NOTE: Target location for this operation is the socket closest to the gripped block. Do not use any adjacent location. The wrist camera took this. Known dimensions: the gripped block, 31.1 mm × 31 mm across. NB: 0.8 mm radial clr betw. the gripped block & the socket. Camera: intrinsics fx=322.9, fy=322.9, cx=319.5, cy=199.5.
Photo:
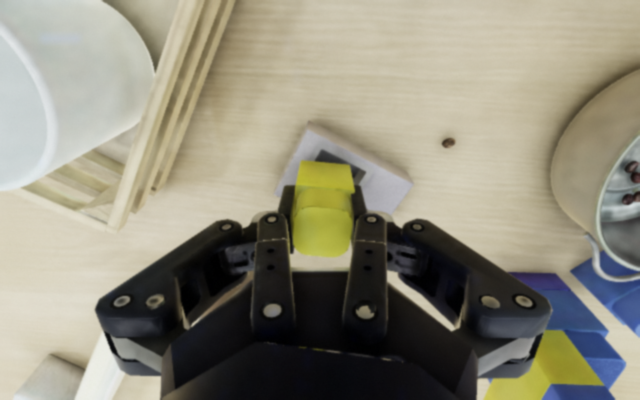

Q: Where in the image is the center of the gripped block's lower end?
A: (323, 185)
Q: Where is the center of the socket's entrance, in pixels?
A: (331, 181)
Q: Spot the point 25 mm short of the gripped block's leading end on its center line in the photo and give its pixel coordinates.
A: (322, 202)
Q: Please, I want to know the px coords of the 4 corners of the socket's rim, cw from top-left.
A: (321, 148), (366, 171), (341, 211), (298, 190)
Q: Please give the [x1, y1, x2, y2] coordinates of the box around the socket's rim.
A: [298, 148, 366, 211]
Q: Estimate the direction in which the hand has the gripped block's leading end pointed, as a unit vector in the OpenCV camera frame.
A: [0.01, -0.44, 0.90]
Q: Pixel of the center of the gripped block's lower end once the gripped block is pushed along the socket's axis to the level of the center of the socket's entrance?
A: (323, 184)
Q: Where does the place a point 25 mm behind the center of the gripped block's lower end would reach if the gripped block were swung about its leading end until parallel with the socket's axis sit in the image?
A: (322, 203)
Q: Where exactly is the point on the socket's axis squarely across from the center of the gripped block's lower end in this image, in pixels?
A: (331, 182)
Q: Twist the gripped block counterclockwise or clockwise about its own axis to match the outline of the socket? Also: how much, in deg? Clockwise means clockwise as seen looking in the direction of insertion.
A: clockwise, 22.4 degrees
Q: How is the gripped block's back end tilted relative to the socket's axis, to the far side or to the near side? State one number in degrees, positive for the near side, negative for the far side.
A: +1.6
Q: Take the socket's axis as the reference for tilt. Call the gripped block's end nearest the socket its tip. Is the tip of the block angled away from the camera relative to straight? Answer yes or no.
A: yes
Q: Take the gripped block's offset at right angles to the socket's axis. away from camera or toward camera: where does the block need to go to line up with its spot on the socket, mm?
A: toward camera, 1.9 mm
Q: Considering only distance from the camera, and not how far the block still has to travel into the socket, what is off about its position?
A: It is too far from the camera
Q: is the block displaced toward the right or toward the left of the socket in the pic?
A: toward the left
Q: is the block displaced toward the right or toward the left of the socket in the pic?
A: toward the left
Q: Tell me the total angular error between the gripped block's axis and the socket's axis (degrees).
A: 1.6 degrees
